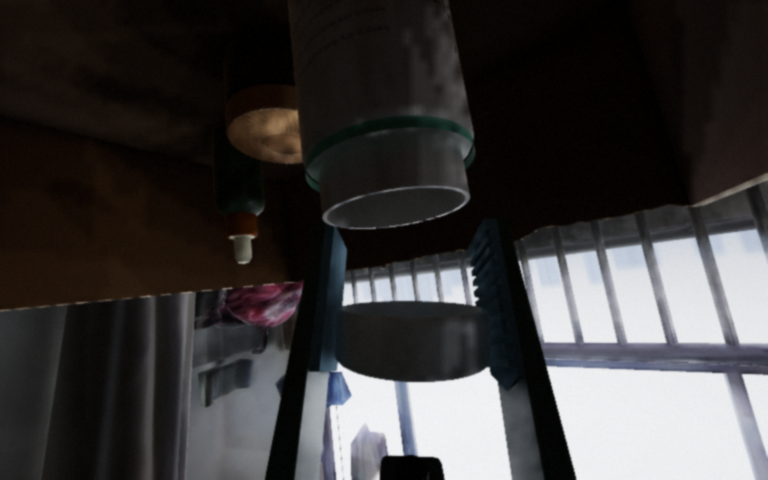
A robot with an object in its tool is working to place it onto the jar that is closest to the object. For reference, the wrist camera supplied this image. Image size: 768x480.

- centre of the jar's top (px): (395, 212)
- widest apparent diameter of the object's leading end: 153 px
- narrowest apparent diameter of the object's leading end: 18 px
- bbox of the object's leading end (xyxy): [335, 300, 488, 318]
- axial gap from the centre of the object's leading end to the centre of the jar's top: 29 mm
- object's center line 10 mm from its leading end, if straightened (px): (414, 337)
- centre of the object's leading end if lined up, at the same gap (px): (410, 313)
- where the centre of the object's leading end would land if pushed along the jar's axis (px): (398, 223)
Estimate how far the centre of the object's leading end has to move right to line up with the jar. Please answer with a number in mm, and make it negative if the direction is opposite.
0
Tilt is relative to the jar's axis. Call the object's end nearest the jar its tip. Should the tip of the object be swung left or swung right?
It should be swung left.
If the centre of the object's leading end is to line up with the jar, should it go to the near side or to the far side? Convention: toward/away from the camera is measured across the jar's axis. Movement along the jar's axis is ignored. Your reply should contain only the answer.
near side
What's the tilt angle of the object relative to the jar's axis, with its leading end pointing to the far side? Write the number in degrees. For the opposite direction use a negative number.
0
